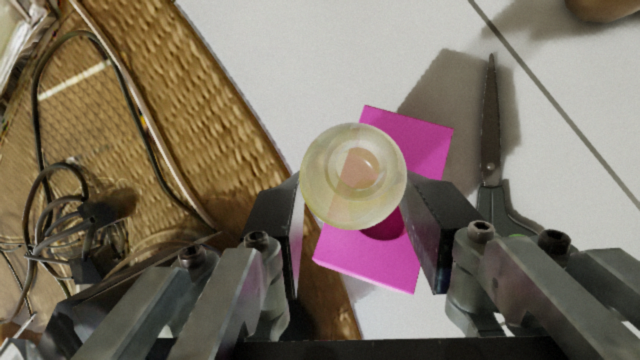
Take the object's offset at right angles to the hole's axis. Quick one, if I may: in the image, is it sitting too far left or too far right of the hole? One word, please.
left

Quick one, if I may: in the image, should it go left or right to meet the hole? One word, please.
right

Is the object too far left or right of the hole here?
left

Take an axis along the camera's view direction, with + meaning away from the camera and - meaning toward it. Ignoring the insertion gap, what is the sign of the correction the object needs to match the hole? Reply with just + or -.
-

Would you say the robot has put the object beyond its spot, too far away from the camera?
Yes

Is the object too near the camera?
No

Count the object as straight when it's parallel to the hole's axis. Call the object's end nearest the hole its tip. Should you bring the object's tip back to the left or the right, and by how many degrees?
The right, 5°

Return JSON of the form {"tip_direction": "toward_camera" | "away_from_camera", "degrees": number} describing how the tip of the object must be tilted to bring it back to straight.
{"tip_direction": "toward_camera", "degrees": 12}

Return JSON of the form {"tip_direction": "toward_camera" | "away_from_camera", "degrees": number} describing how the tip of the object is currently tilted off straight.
{"tip_direction": "away_from_camera", "degrees": 12}
